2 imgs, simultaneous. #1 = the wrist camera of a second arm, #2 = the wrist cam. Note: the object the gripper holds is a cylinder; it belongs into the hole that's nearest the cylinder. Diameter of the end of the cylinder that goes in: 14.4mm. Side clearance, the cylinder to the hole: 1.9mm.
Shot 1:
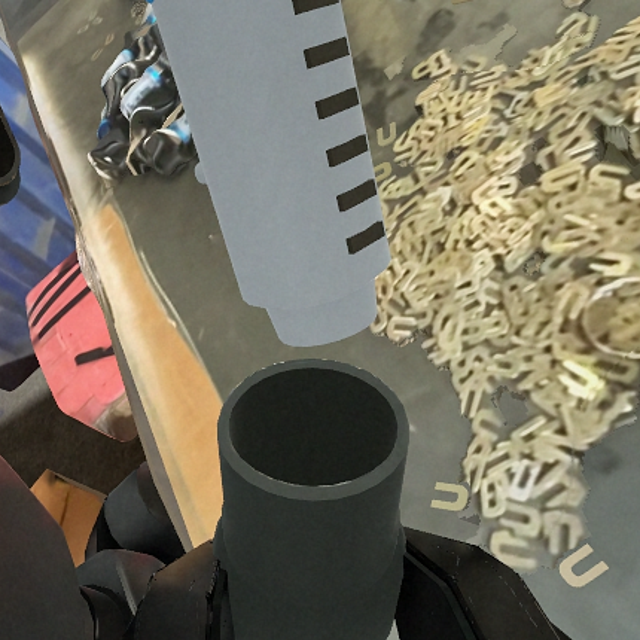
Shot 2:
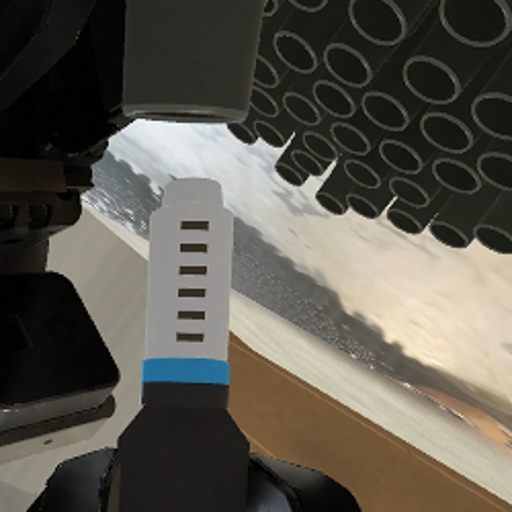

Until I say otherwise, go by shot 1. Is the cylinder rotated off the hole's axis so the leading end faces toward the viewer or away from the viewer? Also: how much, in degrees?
toward, 16°
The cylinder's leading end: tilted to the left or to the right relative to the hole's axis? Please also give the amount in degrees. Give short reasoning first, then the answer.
Leading end at (327, 324)
20 mm back along its center line: (273, 110)
If it were straight, that would be at (333, 116)
The difference has a component of 62.3 px to the left
At about 12.2 px/mm, that's 62.3 / 12.2 = 5.1 mm
Its rear end leans asin(5.1 / 20) = 15° that way, so its leading end points to the right
Answer: right, 15°
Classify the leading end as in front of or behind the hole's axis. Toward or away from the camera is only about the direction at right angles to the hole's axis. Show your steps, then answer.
Shot 1: leading end at (327, 324), hole at (313, 418)
Shot 2: leading end at (192, 188), hole at (183, 117)
Let g be the gap along the axis, d the offset away from shot 1's camera, and s the offset to the right in shot 1
s ≈ 1.3 mm
In shot 1 it looks 9.4 mm out along the axis: 0.71 g + 0.7 d - 0.01 s = 9.4
In shot 2 it looks 10.8 mm out along the axis: 1.0 g - 0.06 d + 0.07 s = 10.8
Solving: g = 10.9 mm, d = 2.4 mm
Answer: behind
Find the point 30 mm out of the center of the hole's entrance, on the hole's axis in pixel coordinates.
(316, 140)
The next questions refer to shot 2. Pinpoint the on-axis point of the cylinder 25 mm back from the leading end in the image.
(186, 332)
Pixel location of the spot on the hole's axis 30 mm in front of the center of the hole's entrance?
(167, 297)
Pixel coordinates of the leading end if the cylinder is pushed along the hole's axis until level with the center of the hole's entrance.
(200, 117)
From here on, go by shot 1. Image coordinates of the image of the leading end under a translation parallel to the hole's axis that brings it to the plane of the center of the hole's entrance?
(325, 403)
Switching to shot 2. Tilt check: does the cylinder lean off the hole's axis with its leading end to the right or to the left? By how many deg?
left, 3°
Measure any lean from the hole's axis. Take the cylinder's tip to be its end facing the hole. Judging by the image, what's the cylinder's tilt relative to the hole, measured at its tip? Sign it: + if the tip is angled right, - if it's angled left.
-3°
